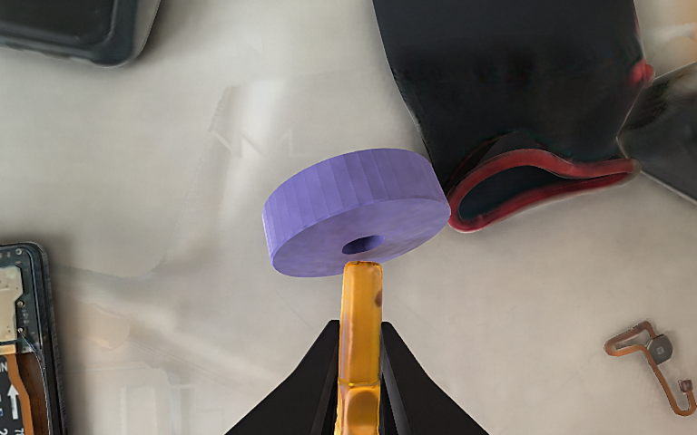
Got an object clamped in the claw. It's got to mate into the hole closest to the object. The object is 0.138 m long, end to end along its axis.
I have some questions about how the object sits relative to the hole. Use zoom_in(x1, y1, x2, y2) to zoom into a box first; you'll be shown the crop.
zoom_in(270, 160, 520, 410)
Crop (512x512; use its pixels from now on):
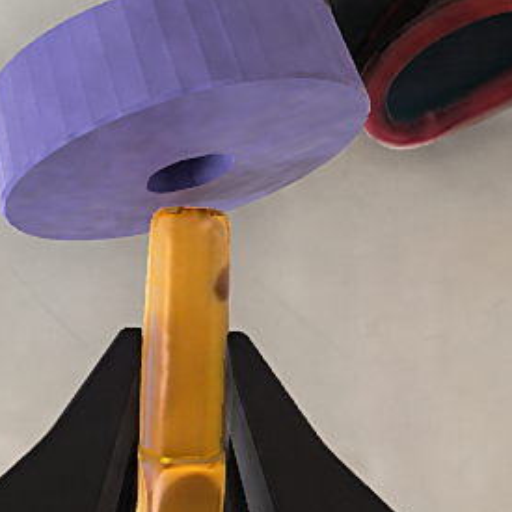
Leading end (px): (191, 207)
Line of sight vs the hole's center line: 71.6°
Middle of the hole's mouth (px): (189, 174)
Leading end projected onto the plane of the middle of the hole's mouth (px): (186, 192)
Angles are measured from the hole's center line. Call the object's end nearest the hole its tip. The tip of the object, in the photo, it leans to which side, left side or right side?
right
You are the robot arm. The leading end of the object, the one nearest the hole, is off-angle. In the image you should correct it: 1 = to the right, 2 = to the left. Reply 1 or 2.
2
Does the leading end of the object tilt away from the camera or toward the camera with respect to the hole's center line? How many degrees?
13.5° toward
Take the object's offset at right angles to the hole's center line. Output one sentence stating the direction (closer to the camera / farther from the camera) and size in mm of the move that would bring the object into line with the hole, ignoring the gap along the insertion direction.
Move it 8.4 mm closer to the camera.
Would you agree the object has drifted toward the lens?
No
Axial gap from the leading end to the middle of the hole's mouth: 2.5 mm
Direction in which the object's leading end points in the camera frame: [0.05, -0.99, 0.16]
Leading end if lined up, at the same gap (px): (194, 189)
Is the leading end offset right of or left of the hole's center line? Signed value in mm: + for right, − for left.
-1.3
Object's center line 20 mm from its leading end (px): (185, 339)
